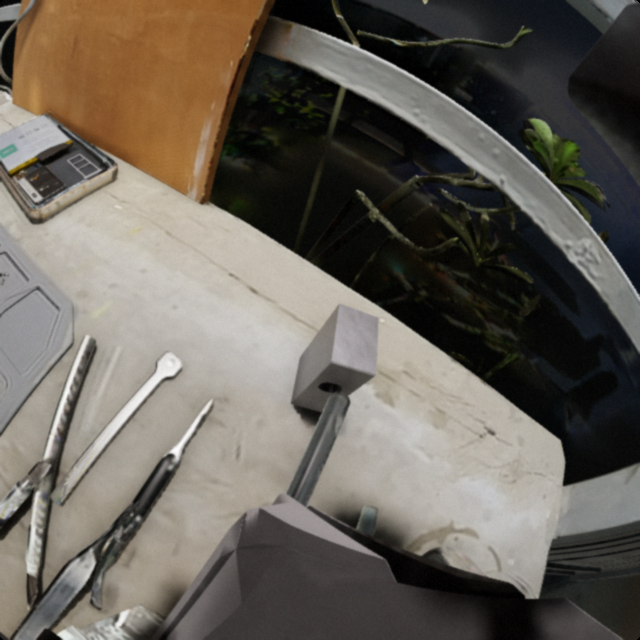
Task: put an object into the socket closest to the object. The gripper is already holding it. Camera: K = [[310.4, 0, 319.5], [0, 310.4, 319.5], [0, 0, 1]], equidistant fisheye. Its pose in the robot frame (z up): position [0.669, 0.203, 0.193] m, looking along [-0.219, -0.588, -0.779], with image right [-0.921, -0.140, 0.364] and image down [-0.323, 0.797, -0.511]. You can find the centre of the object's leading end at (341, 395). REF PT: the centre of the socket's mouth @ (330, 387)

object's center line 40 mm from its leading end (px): (302, 484)
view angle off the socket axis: 66°
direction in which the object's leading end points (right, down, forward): [0.38, -0.73, 0.57]
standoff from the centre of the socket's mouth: 4.4 mm
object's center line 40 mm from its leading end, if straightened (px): (329, 491)
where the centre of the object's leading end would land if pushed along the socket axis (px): (342, 385)
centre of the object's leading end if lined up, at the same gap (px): (329, 397)
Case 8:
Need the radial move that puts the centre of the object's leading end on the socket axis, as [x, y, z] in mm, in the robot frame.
[3.4, 0.0, -5.3]
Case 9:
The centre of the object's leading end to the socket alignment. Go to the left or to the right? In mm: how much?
left, 5.1 mm
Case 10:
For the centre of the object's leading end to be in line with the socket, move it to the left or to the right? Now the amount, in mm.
left, 5.1 mm
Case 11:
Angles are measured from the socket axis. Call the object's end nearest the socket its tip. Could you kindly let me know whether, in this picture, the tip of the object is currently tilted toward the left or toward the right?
The tip is tilted toward the right.
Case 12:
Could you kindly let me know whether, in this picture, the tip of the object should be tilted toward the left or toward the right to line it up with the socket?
The tip should be tilted toward the left.
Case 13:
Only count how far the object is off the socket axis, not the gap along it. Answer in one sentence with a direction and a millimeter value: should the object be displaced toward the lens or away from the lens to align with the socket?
It should be displaced 3.7 mm away from the lens.
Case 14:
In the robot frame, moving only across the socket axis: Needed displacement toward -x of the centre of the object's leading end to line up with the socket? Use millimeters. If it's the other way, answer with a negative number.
-3.4
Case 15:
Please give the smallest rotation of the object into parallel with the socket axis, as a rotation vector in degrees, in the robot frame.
[4, 0, 14]
